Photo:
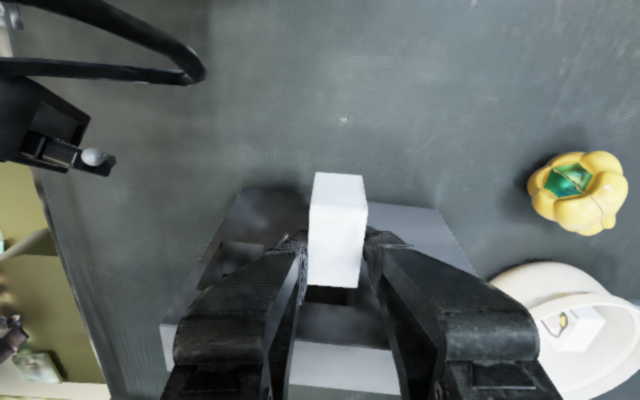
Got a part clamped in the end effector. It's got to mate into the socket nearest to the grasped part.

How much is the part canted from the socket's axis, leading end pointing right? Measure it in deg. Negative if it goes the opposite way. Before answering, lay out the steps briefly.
Leading end at (332, 261)
30 mm back along its center line: (337, 206)
If it were straight, that would be at (340, 207)
The difference has a component of 3.6 px left
At about 2.29 px/mm, that's 3.6 / 2.29 = 1.6 mm
Its tail end leans asin(1.6 / 30) = 3° that way, so its leading end points right
Final answer: +3
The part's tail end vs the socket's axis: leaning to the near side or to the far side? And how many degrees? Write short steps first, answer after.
If it were straight, the part would be seen about 52° from end-on
It's seen about 52° from end-on
Its tail end leans 52 - 52 = 0°
Final answer: 0°
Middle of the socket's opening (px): (330, 275)
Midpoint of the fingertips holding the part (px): (336, 235)
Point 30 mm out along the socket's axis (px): (338, 223)
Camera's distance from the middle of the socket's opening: 16.0 cm
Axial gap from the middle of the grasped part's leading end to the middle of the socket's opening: 8.6 mm
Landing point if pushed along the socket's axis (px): (330, 275)
